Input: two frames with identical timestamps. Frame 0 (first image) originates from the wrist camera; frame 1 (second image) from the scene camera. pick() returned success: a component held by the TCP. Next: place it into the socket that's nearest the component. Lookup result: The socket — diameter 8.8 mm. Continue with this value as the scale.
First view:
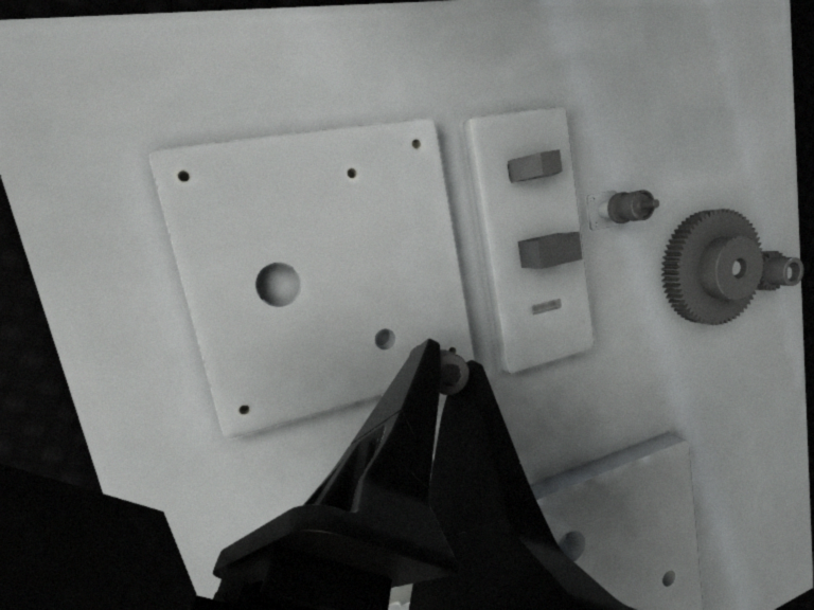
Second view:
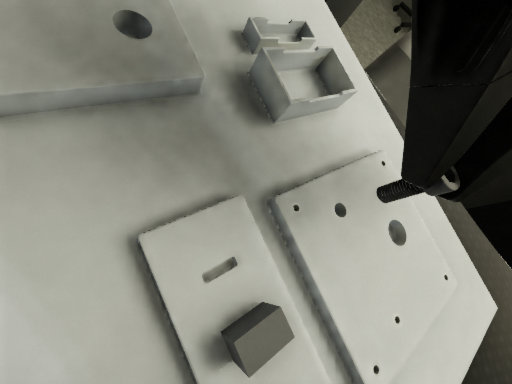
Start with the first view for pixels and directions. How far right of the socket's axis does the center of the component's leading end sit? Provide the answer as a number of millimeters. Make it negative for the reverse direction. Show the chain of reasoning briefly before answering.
Leading end at (419,356), socket at (385,339)
Gap along the axis ≈ 31.5 mm
Pushed straight in, it lands at (395,340)
Its miss has a component of 9.5 px right
Scale that way ≈ 2.26 px/mm
Offset = 9.5 / 2.26 = 4.2 mm
Answer: 4.2
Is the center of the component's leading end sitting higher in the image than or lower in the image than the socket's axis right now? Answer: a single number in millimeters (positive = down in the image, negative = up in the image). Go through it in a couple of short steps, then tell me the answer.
Leading end at (419,356), socket at (385,339)
Gap along the axis ≈ 31.5 mm
Pushed straight in, it lands at (395,340)
Its miss has a component of 1.8 px down in the image
Scale that way ≈ 2.31 px/mm
Offset = 1.8 / 2.31 = 0.8 mm
Answer: 0.8
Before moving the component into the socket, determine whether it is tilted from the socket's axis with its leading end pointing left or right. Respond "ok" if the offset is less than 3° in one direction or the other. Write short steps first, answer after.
Leading end at (419,356)
20 mm back along its center line: (440,369)
If it were straight, that would be at (440,368)
The difference has a component of 0.4 px right
At about 2.88 px/mm, that's 0.4 / 2.88 = 0.1 mm
Its back end leans asin(0.1 / 20) = 0° that way
Answer: ok
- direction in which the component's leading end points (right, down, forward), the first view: [-0.32, -0.11, 0.94]
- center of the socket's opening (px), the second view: (340,210)
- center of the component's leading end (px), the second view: (382,195)
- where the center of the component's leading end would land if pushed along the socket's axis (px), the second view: (335,210)
